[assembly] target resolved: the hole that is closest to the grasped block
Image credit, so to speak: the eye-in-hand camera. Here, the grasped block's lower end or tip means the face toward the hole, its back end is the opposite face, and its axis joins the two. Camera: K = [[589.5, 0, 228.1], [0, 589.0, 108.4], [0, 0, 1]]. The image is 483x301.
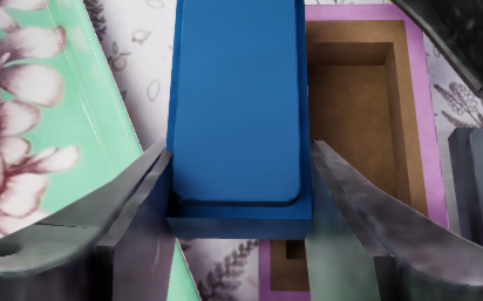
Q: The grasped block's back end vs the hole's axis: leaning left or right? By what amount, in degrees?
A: 0°
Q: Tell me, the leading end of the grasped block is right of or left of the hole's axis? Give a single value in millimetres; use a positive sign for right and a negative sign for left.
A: -28.5
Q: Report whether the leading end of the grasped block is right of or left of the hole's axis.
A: left
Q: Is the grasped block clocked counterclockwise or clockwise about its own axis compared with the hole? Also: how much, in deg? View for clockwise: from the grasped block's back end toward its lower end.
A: 0°
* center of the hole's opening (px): [343, 142]
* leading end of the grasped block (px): [240, 117]
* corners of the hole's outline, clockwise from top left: [282, 42], [393, 42], [417, 260], [286, 258]
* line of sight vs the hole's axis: 23°
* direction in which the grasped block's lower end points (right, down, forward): [0.04, 0.42, 0.90]
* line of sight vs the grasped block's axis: 24°
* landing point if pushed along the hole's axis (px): [242, 140]
